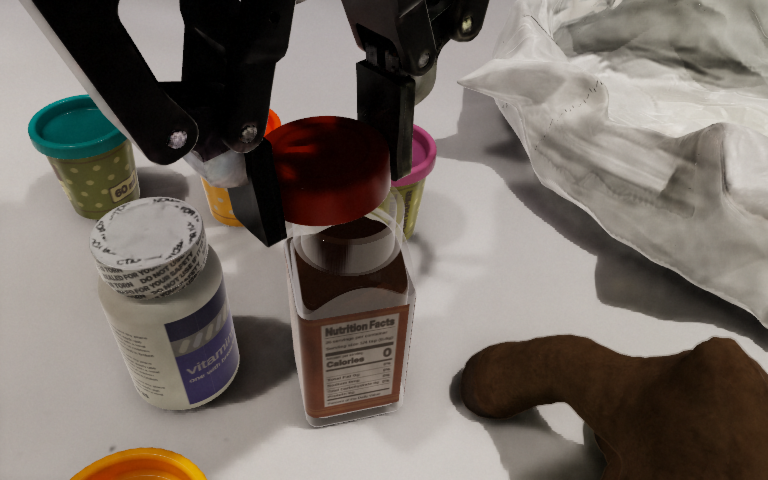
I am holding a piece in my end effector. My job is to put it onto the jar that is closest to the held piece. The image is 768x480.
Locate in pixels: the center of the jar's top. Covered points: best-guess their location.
(348, 204)
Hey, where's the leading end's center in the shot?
(324, 184)
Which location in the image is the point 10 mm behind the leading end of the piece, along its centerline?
(322, 159)
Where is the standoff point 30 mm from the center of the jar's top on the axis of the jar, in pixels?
(348, 128)
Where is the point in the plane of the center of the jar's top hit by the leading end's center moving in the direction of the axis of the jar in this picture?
(325, 194)
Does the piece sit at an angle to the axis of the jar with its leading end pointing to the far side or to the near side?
Near side
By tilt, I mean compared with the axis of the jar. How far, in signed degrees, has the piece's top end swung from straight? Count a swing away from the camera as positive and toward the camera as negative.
+2.8°
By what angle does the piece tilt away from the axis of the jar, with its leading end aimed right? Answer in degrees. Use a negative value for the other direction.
3.8
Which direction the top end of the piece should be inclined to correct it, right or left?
It should be inclined to the right.
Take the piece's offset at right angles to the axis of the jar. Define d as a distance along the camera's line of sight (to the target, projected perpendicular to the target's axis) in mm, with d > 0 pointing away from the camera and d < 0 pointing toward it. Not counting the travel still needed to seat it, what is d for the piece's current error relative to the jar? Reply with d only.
5.0
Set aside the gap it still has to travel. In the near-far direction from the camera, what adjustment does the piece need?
Move it nearer the camera.
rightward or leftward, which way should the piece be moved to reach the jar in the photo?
rightward
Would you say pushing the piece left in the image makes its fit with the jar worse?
Yes
